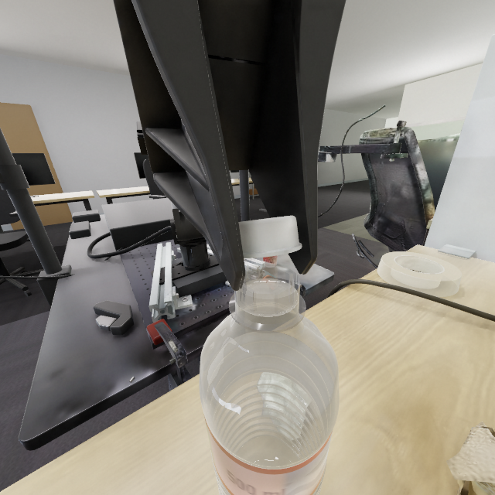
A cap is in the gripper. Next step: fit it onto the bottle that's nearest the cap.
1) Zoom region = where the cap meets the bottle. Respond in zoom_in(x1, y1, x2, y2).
zoom_in(190, 170, 310, 290)
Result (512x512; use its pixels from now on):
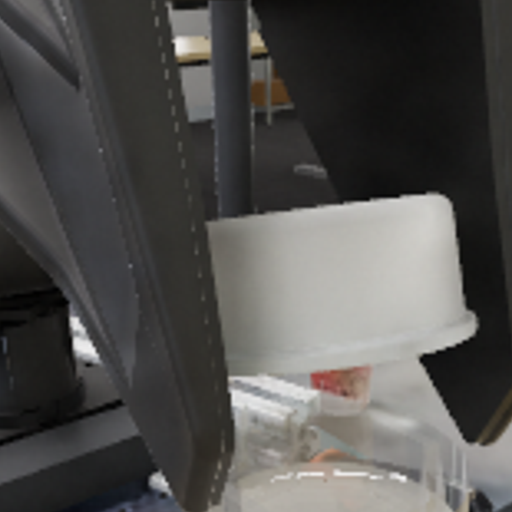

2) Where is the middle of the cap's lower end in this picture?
[316, 344]

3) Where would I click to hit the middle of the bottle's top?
[326, 461]

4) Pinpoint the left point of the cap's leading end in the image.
[164, 360]

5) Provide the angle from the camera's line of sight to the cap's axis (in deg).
81

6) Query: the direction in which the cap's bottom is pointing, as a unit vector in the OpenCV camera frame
[0.12, 0.98, 0.12]

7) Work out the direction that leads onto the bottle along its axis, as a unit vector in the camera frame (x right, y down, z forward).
[0.04, 0.92, 0.38]

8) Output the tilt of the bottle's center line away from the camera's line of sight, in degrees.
59

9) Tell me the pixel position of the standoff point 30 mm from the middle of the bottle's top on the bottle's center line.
[325, 123]

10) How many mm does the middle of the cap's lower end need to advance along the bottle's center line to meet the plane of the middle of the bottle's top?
9 mm

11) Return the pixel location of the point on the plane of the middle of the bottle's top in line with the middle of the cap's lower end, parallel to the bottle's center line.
[317, 429]

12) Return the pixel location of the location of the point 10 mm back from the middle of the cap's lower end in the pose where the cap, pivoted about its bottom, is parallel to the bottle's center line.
[316, 239]

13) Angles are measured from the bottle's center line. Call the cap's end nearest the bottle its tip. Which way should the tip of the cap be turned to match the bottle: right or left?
Left

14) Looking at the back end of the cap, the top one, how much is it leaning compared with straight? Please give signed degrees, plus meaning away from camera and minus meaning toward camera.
+15°

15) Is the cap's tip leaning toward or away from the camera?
It's leaning toward the camera.

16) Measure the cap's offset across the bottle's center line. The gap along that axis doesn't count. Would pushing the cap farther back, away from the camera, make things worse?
Yes

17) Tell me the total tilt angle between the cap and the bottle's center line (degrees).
16

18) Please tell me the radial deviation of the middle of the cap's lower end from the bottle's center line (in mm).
6
